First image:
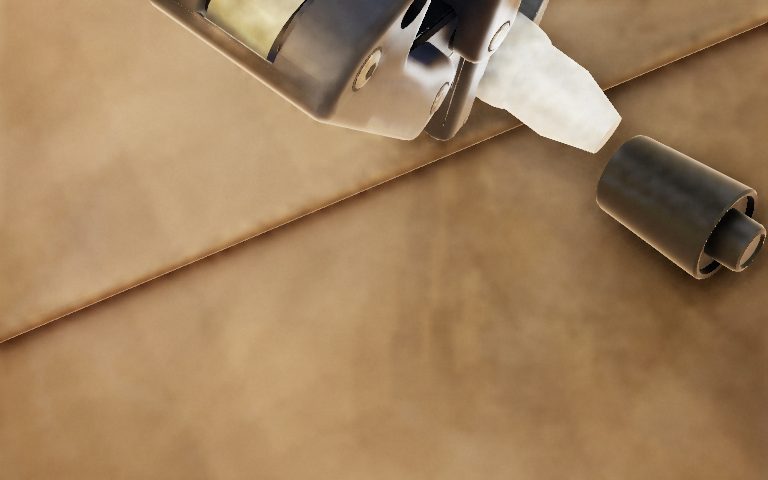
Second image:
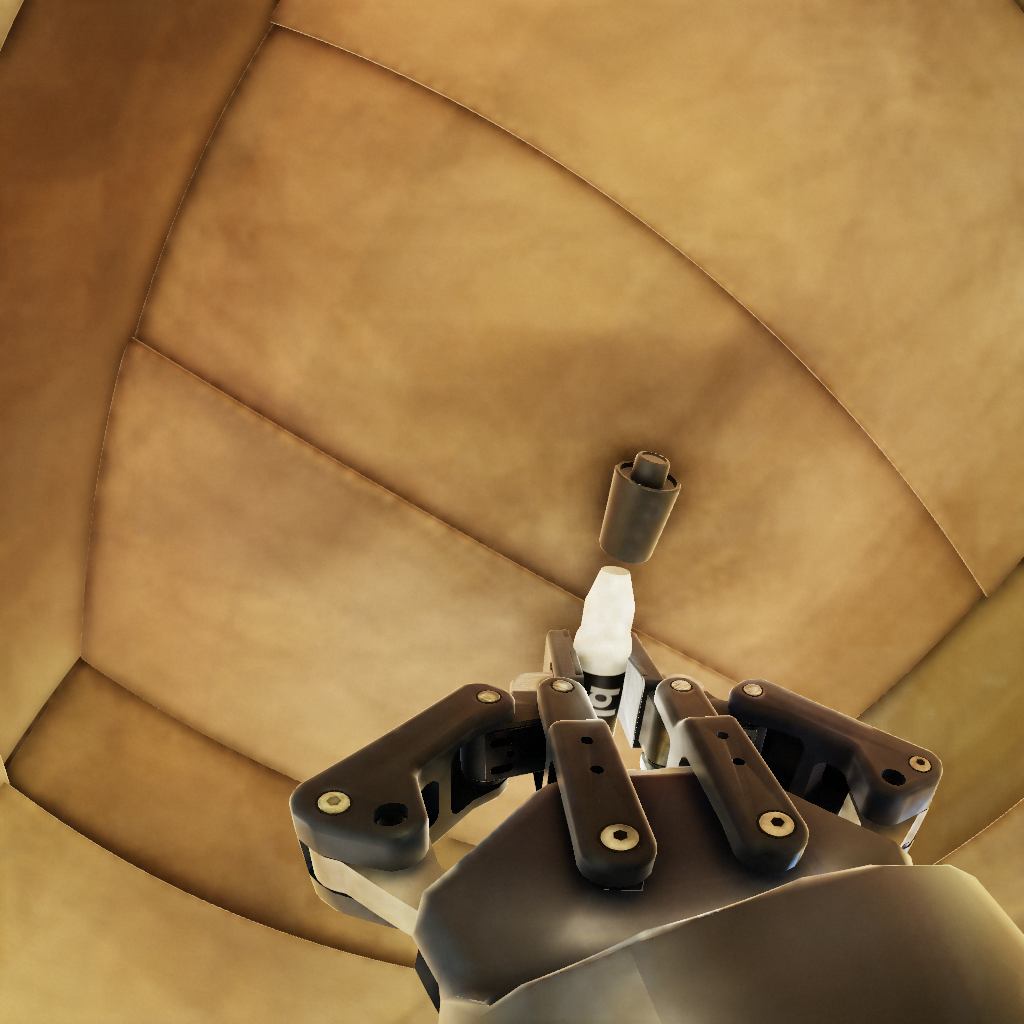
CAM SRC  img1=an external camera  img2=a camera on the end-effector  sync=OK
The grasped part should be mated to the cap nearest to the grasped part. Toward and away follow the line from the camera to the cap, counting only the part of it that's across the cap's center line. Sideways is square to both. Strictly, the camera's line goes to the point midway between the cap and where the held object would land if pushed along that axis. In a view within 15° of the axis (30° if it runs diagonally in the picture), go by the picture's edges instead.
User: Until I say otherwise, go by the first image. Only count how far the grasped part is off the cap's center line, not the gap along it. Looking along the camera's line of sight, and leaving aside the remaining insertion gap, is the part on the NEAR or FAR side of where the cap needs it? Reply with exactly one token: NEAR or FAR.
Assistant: NEAR
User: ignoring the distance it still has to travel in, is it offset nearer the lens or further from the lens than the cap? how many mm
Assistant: nearer the lens, 2.9 mm
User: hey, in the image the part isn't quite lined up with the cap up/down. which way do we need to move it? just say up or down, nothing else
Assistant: down
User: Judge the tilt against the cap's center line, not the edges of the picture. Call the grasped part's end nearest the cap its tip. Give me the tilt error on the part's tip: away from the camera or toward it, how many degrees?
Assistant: Away from the camera, 16.8°
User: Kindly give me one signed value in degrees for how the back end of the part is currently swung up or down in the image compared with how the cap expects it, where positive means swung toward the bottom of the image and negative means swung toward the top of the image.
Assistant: -5.2°
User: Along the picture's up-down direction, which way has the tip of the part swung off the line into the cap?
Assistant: Downward
